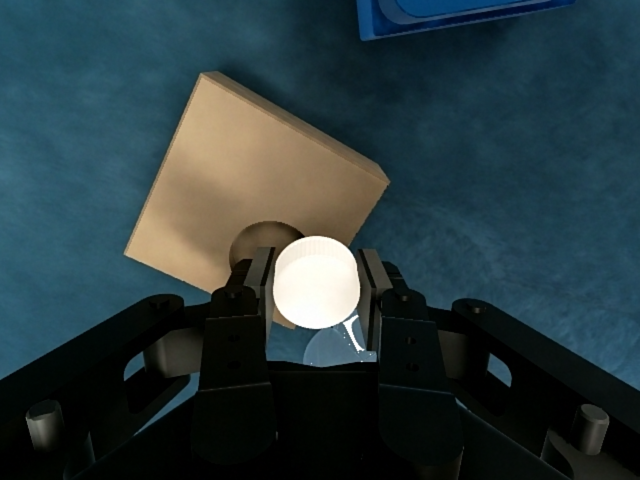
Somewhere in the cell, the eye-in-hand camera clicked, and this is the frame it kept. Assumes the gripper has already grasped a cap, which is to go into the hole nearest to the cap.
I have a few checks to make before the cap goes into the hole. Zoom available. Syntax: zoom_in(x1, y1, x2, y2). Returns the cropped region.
zoom_in(200, 120, 480, 400)
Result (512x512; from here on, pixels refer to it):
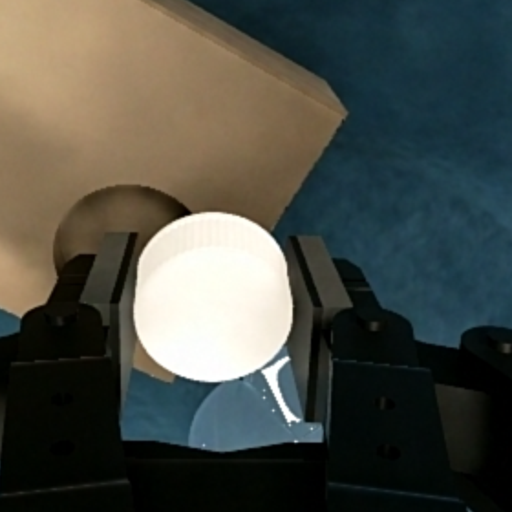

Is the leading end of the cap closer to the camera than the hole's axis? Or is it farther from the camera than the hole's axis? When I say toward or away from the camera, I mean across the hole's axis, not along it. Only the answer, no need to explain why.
farther

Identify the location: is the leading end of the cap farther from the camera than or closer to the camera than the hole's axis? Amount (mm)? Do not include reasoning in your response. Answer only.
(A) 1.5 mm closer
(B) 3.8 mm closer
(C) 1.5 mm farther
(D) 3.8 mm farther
C

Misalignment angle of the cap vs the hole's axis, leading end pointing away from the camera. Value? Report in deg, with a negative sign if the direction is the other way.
-2

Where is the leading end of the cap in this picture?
(212, 280)

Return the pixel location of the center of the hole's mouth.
(130, 256)

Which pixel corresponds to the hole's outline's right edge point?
(207, 260)

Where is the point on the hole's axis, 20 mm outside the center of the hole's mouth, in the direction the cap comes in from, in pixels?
(122, 303)

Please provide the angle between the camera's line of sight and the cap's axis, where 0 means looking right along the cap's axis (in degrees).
31 deg

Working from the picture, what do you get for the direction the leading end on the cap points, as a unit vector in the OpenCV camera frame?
[-0.03, -0.44, 0.90]

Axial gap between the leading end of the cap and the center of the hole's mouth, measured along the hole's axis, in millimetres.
6.3 mm

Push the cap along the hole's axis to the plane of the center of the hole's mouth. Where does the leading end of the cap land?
(211, 266)
